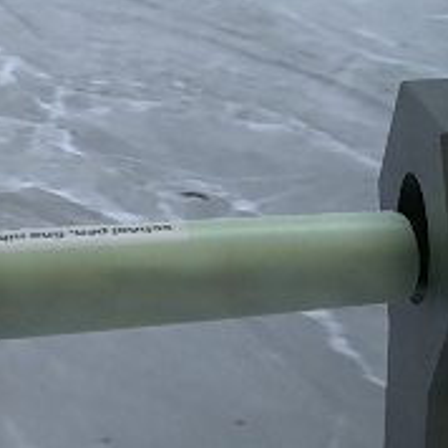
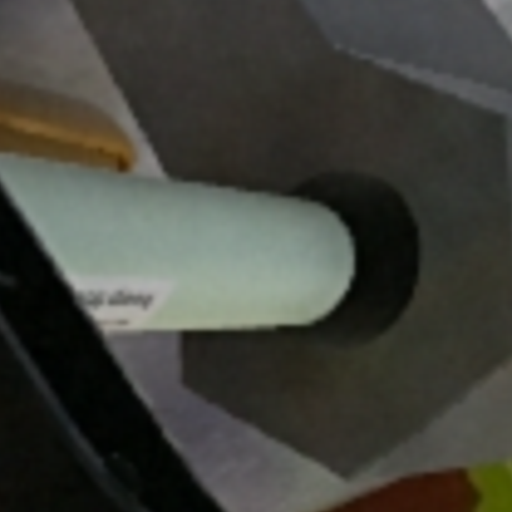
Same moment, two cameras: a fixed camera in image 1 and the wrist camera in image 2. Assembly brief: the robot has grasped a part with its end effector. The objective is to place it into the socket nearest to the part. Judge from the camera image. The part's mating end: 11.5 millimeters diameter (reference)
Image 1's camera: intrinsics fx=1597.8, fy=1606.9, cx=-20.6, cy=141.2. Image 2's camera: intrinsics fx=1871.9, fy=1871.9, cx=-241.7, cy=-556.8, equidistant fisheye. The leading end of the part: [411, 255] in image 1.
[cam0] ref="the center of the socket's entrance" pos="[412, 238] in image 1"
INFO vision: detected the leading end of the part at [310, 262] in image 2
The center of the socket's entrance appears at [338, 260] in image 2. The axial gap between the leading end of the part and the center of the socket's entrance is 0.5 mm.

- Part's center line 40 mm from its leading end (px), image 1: [40, 281]
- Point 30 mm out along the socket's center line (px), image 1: [135, 248]
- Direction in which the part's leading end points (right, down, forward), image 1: [1.00, -0.07, 0.01]
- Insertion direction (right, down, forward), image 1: [1.00, -0.04, -0.03]
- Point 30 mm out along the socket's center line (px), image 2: [111, 239]
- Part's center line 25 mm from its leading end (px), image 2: [109, 251]
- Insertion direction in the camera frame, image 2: [0.72, 0.38, 0.59]
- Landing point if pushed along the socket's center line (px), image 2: [314, 263]
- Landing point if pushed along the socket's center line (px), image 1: [416, 254]

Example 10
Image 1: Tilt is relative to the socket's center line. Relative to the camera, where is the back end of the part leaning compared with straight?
Toward the camera

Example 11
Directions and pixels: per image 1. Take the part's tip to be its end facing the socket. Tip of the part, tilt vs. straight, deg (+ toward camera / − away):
-2°

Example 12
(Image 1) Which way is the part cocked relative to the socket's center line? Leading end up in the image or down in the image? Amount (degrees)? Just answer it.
Up, 2°

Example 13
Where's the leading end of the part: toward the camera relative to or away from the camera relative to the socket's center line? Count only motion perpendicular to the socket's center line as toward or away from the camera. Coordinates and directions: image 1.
Toward

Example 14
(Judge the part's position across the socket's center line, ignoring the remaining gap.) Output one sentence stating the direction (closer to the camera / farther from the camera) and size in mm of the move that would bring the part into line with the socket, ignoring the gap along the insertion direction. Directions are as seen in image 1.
Move it 1 mm farther from the camera.
